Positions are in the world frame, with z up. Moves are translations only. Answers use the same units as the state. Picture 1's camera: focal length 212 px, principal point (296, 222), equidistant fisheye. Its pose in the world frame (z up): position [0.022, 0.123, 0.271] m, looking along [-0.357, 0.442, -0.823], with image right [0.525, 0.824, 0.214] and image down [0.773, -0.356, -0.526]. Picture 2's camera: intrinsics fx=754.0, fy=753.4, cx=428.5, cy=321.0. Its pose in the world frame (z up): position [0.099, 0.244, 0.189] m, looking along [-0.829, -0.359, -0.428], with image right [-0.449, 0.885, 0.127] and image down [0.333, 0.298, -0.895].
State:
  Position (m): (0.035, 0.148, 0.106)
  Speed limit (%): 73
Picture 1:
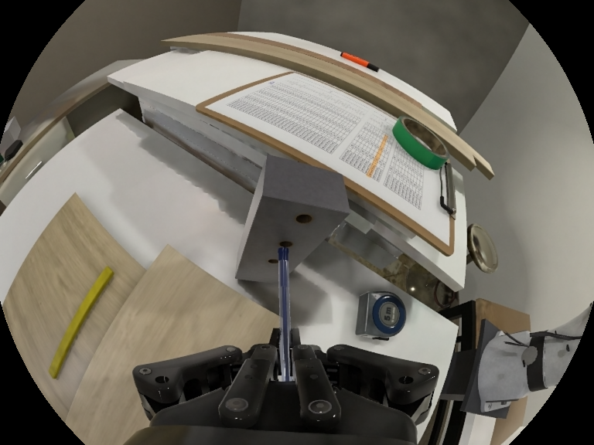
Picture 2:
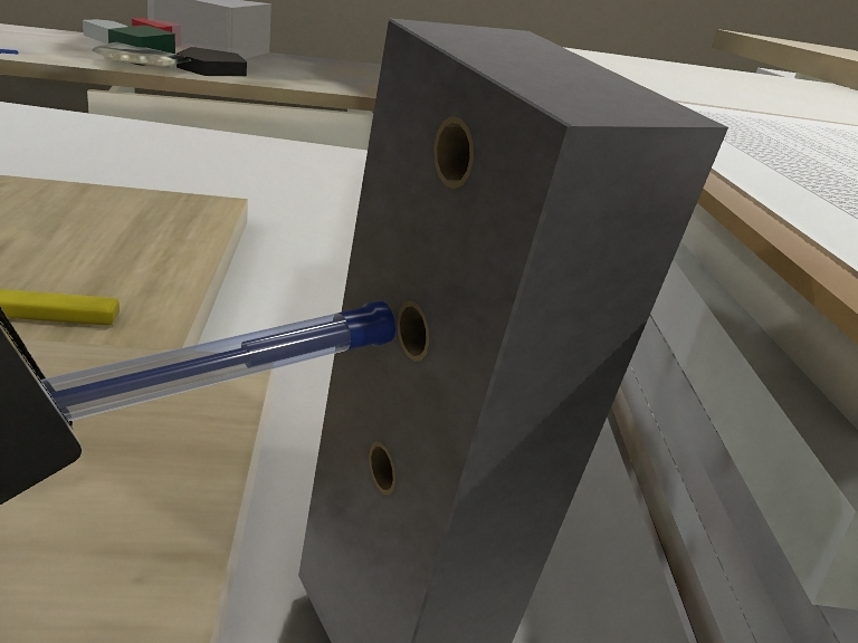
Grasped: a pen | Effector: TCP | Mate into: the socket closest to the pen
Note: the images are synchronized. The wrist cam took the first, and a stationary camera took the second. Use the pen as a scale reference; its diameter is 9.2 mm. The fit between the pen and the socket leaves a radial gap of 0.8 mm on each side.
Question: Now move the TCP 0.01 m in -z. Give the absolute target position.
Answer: (0.035, 0.148, 0.096)
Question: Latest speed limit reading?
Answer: 73%
